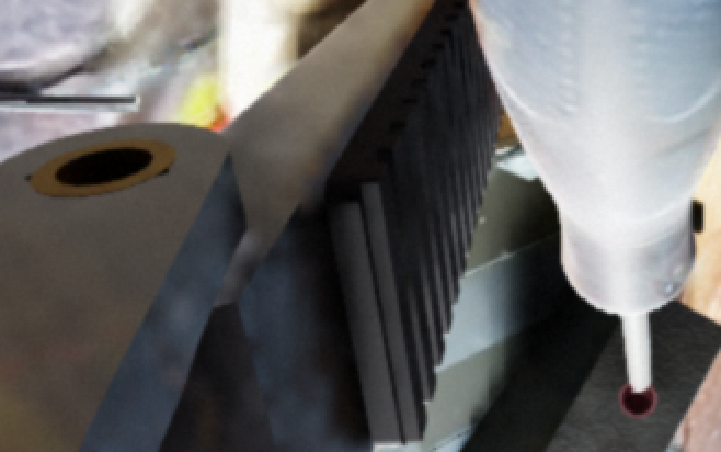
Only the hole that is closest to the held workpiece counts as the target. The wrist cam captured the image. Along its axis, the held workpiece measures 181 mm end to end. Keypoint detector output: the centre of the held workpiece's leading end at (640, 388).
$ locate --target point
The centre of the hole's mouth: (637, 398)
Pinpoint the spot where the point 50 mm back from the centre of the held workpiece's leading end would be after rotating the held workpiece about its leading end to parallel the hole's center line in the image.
(653, 349)
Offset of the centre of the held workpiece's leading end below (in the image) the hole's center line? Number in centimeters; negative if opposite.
-0.2
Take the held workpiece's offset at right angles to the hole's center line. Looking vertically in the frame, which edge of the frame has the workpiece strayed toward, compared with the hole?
The top edge
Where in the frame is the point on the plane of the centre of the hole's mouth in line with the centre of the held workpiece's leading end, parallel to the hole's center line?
(640, 390)
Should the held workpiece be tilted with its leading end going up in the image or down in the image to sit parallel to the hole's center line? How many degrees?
up, 8°
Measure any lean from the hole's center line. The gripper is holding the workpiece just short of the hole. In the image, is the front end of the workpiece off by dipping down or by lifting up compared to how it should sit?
down
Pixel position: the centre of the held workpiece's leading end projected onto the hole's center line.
(638, 397)
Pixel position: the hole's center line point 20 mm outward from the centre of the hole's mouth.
(641, 386)
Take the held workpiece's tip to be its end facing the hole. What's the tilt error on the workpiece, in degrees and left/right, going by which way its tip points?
3° right
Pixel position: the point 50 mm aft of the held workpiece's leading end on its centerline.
(637, 317)
